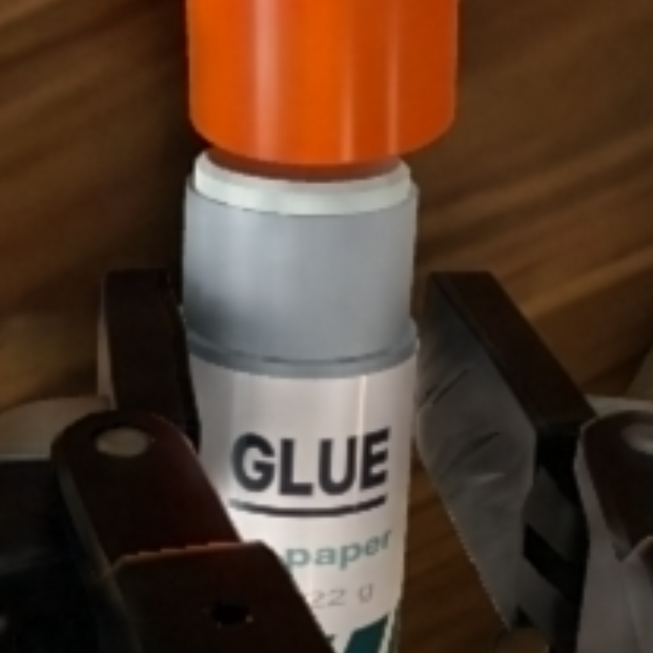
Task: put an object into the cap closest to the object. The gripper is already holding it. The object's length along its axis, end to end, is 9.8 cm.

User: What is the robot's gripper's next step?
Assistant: Swing the object's back end 3.0° right and 9.4° to the far side, pivoting on its leading end. Move the object 2.1 mm right. Then slide it straight in.
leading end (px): x=302, y=155
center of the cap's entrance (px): x=321, y=113
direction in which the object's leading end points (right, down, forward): [0.01, -0.97, -0.26]
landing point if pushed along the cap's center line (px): x=301, y=115
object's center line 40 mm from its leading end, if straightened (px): x=306, y=471
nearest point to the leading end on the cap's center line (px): x=322, y=153
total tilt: 9.8°
